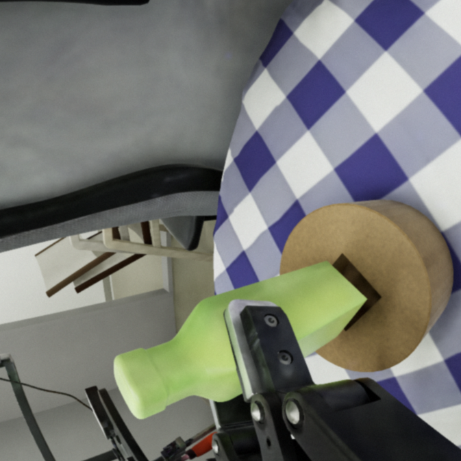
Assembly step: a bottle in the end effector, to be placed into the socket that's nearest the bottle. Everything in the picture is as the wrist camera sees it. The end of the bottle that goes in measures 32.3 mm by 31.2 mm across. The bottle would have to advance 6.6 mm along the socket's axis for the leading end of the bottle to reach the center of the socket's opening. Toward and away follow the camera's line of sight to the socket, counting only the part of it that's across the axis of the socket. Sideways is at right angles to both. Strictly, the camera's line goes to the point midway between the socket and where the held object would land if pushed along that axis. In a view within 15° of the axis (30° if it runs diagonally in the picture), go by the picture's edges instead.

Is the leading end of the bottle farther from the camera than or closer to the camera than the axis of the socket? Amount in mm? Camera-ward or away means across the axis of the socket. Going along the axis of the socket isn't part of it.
Farther, 2.5 mm

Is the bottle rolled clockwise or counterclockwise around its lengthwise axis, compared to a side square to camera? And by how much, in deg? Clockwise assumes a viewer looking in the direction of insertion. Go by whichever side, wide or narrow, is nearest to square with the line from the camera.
Counterclockwise, 21°

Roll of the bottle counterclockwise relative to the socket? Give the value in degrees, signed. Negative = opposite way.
6

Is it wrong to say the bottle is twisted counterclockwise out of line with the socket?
No

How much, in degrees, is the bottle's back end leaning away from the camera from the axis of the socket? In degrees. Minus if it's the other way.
0

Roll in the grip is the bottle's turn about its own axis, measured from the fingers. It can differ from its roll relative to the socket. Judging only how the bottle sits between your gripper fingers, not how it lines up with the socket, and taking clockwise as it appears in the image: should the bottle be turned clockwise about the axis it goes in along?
Yes

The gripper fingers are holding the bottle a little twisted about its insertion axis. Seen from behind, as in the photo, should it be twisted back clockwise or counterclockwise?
Clockwise

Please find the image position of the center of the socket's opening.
[344, 293]

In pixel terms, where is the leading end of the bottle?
[334, 298]

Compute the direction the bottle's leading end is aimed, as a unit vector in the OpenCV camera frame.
[0.64, -0.11, 0.76]

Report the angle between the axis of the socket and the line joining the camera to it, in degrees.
37°

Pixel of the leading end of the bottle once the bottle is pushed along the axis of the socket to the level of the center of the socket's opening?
[341, 294]
